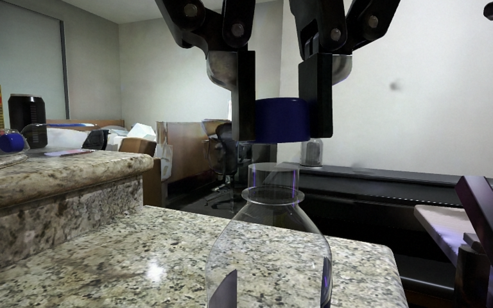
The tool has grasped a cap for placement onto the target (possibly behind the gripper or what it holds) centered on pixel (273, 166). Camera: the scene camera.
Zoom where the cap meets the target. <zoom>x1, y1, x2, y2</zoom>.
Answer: <zoom>210, 90, 310, 190</zoom>
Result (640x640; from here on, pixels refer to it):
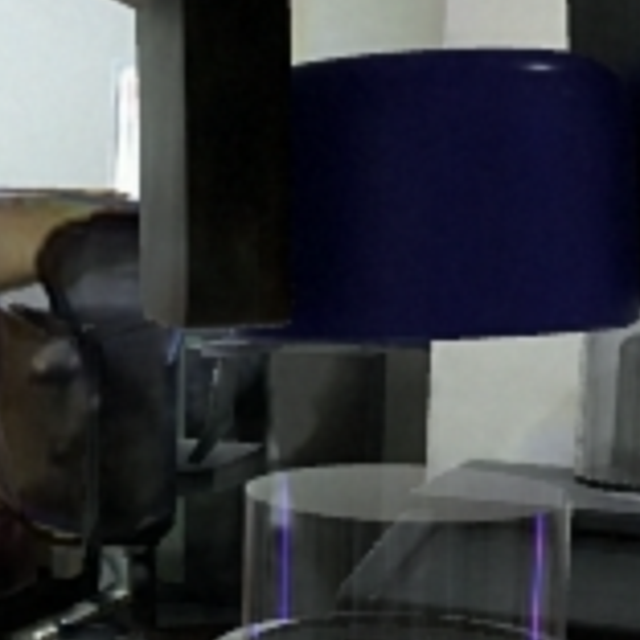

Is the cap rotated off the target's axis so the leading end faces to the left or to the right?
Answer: right

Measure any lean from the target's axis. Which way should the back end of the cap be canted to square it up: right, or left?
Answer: It should be canted right.
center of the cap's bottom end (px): (433, 331)

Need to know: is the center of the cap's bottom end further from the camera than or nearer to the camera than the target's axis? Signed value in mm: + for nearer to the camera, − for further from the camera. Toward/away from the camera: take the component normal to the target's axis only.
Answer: 0.9

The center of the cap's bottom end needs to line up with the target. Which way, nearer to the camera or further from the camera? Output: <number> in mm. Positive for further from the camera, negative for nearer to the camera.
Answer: 0.9
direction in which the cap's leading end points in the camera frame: [0.04, 1.00, 0.08]
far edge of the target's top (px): (408, 464)

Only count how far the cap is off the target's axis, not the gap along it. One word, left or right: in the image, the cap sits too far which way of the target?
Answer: right
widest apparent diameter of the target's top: 329 px
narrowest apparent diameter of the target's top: 57 px

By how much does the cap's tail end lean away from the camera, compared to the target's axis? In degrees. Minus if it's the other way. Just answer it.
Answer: 2

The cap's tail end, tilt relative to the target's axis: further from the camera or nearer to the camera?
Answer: further
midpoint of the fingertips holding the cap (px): (449, 320)
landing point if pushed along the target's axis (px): (427, 492)
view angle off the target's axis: 80°
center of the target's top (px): (406, 489)
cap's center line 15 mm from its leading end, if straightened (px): (441, 133)
